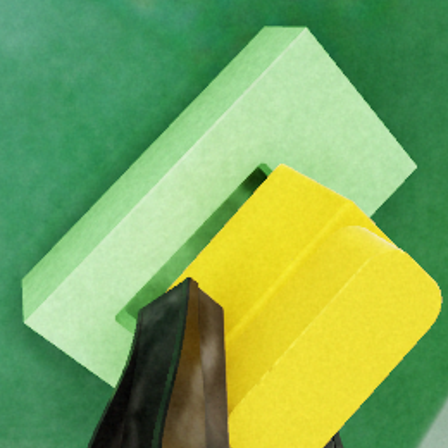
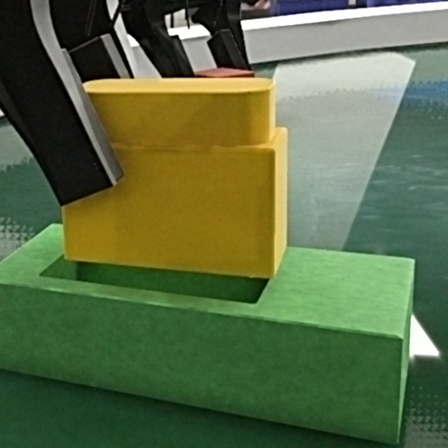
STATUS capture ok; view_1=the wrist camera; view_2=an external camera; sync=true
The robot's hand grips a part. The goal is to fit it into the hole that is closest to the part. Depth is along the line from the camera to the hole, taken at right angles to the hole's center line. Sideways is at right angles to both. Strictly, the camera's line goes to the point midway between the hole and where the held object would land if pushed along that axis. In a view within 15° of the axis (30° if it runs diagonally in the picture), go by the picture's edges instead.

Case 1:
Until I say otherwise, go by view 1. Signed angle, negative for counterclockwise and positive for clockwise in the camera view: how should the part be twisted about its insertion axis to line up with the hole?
2°

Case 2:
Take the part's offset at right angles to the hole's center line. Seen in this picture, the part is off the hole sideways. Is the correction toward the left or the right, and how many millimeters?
Toward the left, 5.9 mm

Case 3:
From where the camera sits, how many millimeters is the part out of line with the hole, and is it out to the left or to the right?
5.9 mm, to the right

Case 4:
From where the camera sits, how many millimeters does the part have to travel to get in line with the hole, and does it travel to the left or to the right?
5.9 mm, to the left
